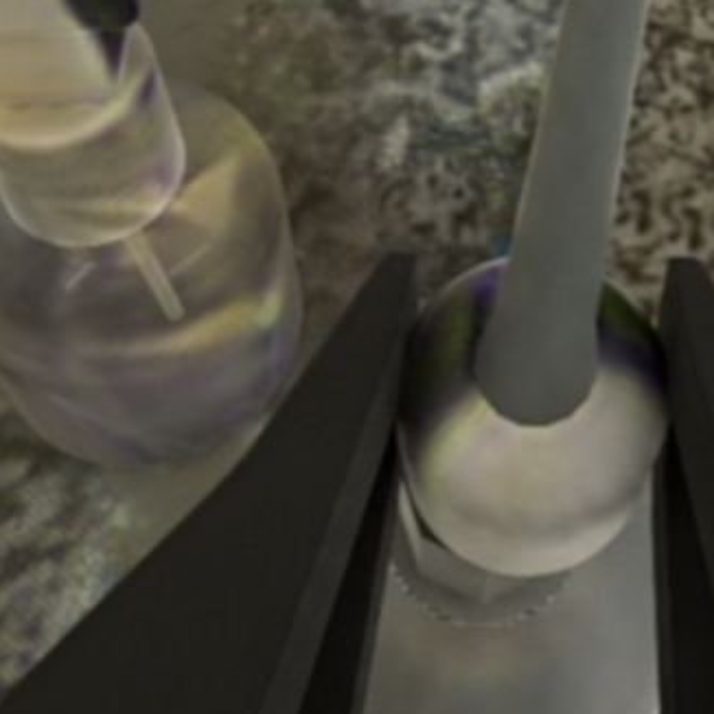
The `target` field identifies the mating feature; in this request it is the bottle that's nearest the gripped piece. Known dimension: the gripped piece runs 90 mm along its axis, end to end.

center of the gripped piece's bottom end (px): [527, 441]
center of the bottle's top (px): [490, 467]
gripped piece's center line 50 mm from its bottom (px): [552, 234]
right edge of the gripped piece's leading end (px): [648, 458]
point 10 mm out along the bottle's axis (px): [494, 434]
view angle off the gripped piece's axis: 15 deg
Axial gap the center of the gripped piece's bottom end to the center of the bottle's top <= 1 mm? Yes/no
no
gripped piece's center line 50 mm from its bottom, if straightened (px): [572, 190]
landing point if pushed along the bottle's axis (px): [522, 473]
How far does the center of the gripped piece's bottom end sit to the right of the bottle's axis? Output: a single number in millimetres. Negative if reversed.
3.5
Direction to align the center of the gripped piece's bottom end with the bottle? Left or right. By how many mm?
left, 3.5 mm
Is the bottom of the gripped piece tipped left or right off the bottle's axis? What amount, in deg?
right, 1 deg
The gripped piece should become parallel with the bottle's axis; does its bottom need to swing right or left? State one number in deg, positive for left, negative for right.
1
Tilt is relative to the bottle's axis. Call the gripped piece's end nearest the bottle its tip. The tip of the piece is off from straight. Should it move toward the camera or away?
toward
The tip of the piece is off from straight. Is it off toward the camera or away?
away
